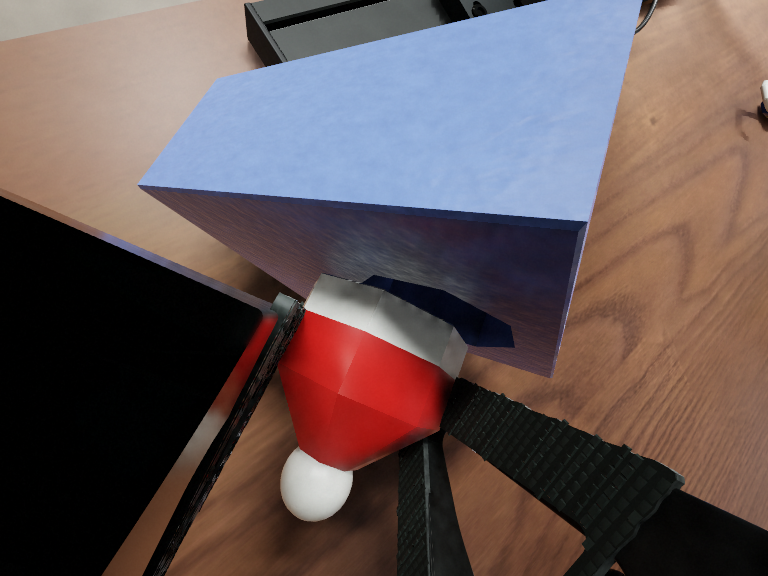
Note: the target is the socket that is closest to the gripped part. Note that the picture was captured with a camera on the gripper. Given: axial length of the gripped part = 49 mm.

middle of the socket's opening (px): [432, 315]
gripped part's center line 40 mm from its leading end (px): [319, 473]
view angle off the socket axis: 75°
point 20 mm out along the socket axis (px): [405, 388]
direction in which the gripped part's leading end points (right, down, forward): [0.39, -0.88, 0.26]

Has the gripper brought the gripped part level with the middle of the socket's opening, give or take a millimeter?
no
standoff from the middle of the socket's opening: 4.4 mm
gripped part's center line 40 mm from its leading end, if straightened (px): [321, 474]
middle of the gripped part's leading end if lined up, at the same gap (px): [426, 331]

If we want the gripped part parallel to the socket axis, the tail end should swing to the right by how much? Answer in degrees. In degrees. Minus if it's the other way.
1

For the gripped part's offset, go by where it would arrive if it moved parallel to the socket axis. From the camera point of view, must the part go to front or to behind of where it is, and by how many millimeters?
To behind, 2.6 mm

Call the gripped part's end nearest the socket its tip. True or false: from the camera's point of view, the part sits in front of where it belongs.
True

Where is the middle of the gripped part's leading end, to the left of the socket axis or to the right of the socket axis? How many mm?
left, 10.9 mm

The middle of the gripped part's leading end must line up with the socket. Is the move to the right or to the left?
right
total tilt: 1°
